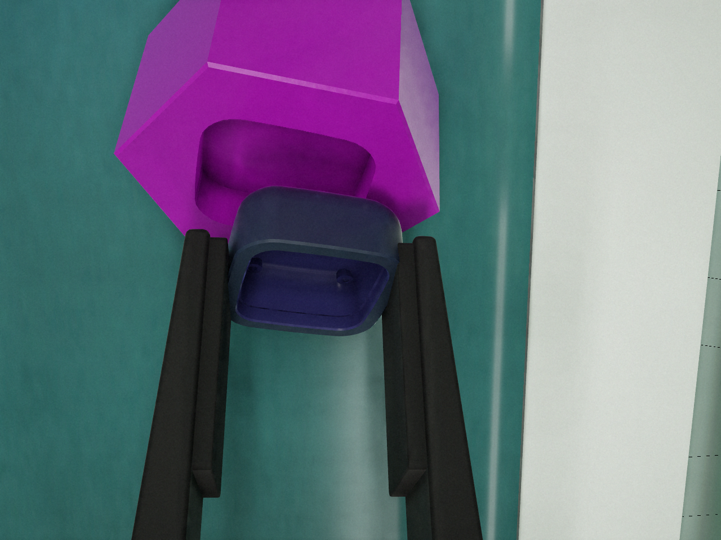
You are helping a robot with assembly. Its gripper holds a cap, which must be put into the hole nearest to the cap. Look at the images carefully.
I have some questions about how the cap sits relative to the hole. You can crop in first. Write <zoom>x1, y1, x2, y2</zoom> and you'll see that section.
<zoom>120, 60, 480, 420</zoom>
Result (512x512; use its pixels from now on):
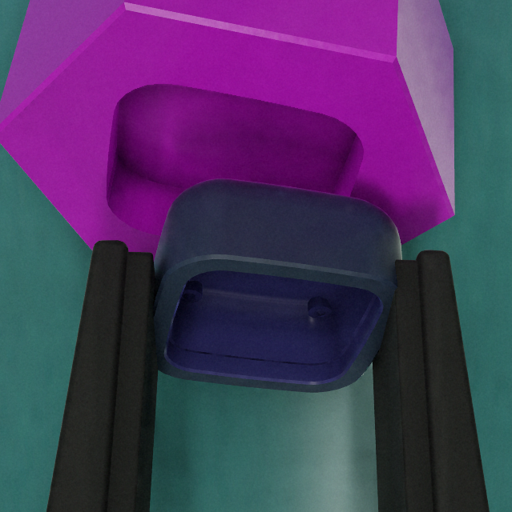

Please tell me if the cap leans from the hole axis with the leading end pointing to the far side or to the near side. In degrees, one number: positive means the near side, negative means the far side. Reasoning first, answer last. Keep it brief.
If it were straight, the cap would be seen about 55° from end-on
It's seen about 54° from end-on
Its tail end leans 55 - 54 = 1° to the near side, so its leading end points to the far side
Answer: -1

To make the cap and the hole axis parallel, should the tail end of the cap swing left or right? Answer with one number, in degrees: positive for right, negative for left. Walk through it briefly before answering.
Leading end at [270, 238]
10 mm back along its center line: [270, 298]
If it were straight, that would be at [264, 298]
The difference has a component of 6.0 px right
At about 7.48 px/mm, that's 6.0 / 7.48 = 0.8 mm
Its tail end leans asin(0.8 / 10) = 5° that way, so its leading end points left
Answer: -5

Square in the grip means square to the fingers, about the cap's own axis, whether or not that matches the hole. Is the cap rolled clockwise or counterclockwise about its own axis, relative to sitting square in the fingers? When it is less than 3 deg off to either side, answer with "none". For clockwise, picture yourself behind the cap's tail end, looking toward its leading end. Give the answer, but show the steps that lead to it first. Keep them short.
Across its leading end, its midline runs from [173, 225] to [363, 250]
Square in the fingers, that would run from [173, 235] to [366, 241]
So it's rolled about 10° clockwise
Answer: clockwise

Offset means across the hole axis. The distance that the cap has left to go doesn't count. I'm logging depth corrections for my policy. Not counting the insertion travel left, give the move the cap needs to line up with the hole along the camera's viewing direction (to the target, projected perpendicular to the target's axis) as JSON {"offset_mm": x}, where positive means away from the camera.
{"offset_mm": -8.4}

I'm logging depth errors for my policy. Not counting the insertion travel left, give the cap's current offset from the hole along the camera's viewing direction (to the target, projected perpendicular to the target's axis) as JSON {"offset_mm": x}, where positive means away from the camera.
{"offset_mm": 8.4}

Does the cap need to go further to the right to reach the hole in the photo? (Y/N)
N

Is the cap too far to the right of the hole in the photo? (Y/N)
Y

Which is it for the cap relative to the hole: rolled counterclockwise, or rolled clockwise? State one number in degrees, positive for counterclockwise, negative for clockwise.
-3

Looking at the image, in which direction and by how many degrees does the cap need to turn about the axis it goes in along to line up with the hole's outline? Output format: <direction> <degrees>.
counterclockwise 3
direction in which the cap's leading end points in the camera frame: [-0.03, -0.84, 0.54]
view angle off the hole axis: 52 deg
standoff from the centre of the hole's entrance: 2.9 mm
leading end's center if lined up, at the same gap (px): [228, 196]
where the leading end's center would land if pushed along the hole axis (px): [272, 221]
